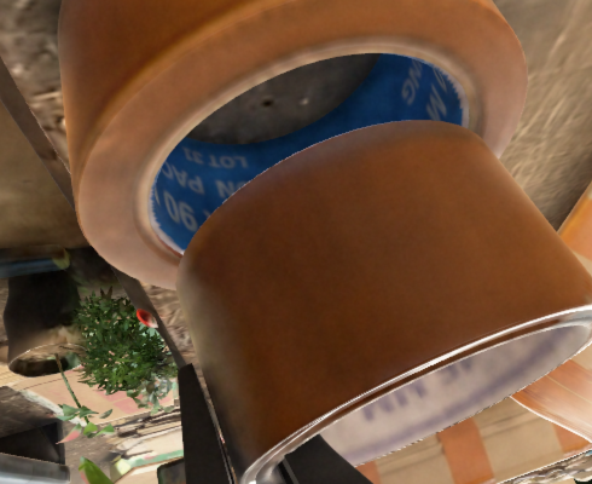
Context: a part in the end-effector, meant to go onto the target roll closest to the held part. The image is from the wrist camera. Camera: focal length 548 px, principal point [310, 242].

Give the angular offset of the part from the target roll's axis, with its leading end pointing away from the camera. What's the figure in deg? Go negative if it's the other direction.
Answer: 1.0
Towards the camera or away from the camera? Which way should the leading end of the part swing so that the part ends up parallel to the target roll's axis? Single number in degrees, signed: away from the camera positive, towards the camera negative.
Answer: -1.0
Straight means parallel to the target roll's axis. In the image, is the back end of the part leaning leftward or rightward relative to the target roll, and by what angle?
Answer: Rightward, 4.0°
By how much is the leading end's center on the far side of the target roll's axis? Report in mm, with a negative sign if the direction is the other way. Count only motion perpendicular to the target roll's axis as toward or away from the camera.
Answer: 20
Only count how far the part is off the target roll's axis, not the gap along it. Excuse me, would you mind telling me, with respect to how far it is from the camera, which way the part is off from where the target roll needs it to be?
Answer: Too far from the camera
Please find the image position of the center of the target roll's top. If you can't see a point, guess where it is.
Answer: [315, 187]
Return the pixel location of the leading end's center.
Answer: [340, 245]
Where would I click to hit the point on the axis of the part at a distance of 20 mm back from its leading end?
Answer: [372, 310]
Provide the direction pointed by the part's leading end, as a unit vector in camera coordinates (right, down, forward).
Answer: [-0.36, -0.80, 0.48]
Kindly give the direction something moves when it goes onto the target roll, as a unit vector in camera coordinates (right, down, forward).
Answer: [-0.30, -0.83, 0.46]
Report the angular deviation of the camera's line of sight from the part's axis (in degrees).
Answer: 63.1°
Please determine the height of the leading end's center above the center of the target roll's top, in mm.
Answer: 7 mm
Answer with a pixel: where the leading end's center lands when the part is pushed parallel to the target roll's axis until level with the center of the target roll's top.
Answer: [332, 222]
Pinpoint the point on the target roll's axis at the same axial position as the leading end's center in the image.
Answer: [325, 211]
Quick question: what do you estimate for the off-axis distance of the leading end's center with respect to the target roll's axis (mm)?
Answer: 20 mm
